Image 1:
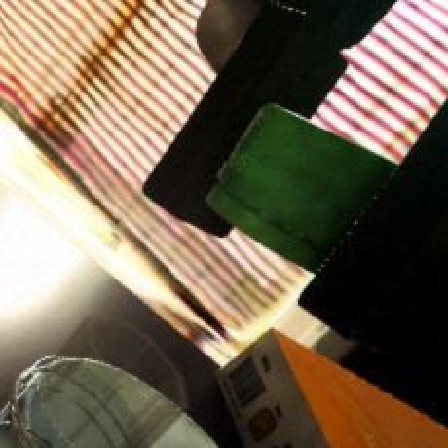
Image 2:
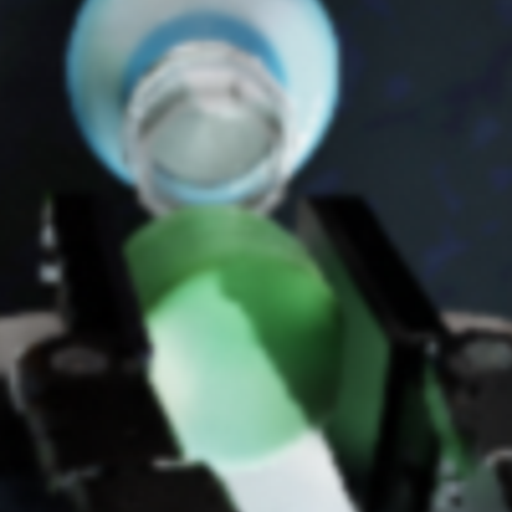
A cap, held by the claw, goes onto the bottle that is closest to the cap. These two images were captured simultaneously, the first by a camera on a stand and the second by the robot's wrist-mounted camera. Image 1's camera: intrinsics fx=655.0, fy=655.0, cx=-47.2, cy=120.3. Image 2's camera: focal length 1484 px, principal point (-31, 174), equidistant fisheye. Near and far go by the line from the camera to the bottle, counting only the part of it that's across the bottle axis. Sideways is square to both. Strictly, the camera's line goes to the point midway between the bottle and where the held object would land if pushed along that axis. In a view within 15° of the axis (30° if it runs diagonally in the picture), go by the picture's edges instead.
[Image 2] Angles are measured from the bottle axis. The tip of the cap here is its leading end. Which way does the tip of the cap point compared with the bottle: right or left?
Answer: Left
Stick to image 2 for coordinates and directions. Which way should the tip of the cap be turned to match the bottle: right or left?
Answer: Right
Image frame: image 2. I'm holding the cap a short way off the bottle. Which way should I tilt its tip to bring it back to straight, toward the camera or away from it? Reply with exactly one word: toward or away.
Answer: away
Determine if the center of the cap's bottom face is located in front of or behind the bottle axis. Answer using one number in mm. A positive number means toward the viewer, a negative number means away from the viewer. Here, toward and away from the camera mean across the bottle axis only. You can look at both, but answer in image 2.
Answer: -8
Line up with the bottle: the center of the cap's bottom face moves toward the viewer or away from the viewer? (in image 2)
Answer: toward
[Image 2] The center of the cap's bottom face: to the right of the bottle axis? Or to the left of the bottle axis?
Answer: left
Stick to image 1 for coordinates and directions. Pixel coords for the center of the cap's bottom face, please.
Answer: (279, 241)
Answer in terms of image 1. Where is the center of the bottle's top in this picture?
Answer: (136, 360)
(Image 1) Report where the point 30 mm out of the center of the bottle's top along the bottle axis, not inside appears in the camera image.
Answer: (255, 227)
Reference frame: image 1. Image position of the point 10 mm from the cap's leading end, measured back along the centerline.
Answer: (314, 187)
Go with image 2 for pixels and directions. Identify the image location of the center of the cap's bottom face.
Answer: (206, 306)
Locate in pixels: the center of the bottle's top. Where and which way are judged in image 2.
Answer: (211, 170)
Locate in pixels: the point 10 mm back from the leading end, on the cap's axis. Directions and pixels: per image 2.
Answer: (222, 338)
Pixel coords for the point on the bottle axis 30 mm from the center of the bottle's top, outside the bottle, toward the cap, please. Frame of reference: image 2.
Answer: (216, 239)
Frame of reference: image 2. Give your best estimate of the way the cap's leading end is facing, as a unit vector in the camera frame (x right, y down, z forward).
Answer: [-0.03, -0.27, 0.96]
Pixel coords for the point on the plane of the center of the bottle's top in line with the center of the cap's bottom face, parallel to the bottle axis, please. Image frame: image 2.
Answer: (203, 231)
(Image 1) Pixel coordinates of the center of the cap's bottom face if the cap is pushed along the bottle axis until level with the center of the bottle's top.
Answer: (167, 362)
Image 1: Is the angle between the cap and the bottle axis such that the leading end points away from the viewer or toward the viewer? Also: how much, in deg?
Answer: 4.1° toward
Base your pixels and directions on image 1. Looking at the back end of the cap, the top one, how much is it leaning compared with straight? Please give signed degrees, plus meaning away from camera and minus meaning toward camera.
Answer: +4.1°
